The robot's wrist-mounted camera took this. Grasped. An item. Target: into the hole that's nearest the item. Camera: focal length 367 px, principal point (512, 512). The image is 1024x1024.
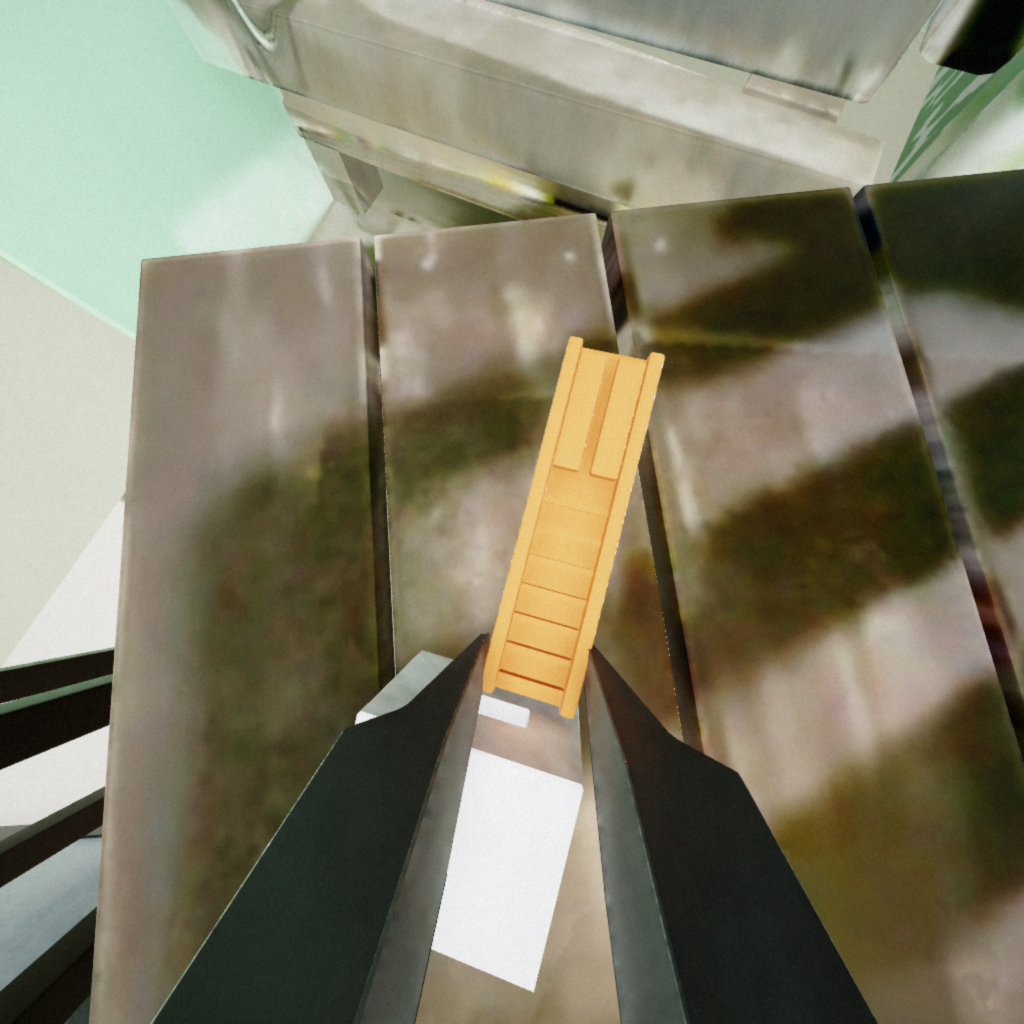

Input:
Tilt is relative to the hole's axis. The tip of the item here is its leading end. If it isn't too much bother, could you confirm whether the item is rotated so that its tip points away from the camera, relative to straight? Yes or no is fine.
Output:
No
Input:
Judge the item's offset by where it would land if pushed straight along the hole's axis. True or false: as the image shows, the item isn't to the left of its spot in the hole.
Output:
True
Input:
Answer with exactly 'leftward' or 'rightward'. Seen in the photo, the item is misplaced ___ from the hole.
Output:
rightward
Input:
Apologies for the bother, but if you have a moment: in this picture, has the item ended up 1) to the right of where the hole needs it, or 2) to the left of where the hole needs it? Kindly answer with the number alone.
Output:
1
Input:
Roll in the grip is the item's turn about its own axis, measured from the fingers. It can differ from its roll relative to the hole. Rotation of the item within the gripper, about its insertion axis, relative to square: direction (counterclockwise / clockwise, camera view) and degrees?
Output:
clockwise, 1.8°
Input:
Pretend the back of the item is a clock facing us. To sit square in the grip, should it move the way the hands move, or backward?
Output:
It should move backward, 1.8°.
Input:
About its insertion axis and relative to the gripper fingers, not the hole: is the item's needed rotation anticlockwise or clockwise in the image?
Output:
anticlockwise
